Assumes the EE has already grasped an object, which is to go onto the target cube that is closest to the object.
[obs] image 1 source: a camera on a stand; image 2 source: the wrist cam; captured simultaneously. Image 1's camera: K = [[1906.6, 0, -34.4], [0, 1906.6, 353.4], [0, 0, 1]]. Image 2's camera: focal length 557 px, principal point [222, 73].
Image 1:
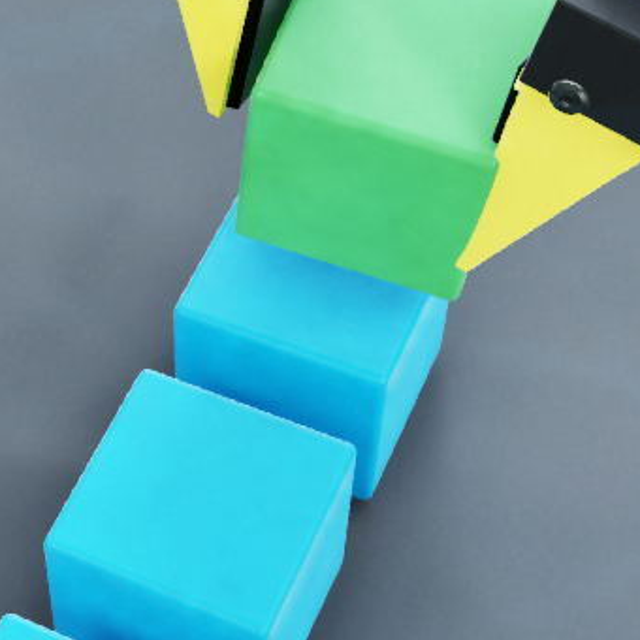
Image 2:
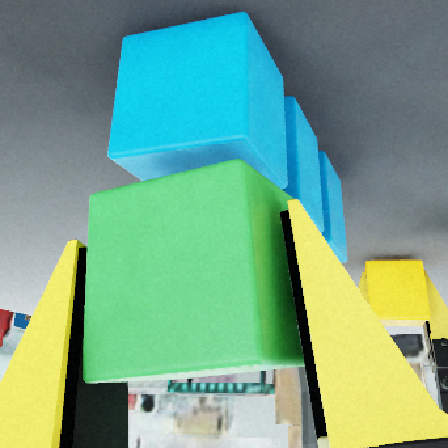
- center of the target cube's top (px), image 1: [318, 264]
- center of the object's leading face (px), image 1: [375, 183]
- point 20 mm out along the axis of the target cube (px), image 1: [327, 165]
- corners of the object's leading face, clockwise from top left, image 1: [302, 69], [516, 131], [455, 306], [231, 236]
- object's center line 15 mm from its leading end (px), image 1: [391, 113]
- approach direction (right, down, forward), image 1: [0.10, 0.58, 0.81]
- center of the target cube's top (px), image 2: [202, 174]
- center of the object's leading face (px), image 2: [200, 196]
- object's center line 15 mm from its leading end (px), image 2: [205, 278]
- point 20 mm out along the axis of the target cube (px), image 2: [199, 272]
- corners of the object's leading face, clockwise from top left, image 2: [86, 192], [241, 155], [299, 199], [170, 226]
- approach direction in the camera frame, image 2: [0.02, -0.86, 0.51]
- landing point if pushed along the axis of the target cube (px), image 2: [201, 156]
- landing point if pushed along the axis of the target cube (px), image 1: [371, 222]
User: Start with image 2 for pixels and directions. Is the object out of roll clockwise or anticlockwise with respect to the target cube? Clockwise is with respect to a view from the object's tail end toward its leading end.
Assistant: anticlockwise
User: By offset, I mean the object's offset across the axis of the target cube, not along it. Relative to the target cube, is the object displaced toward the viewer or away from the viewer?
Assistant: Toward the viewer
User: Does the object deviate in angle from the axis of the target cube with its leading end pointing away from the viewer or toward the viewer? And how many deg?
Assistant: 1° toward
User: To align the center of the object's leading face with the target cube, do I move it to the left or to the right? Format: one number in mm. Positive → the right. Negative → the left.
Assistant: 0.3
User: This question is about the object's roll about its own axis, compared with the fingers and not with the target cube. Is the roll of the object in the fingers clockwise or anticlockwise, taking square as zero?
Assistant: anticlockwise
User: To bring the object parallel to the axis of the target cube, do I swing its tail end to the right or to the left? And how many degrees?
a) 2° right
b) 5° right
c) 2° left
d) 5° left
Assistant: d
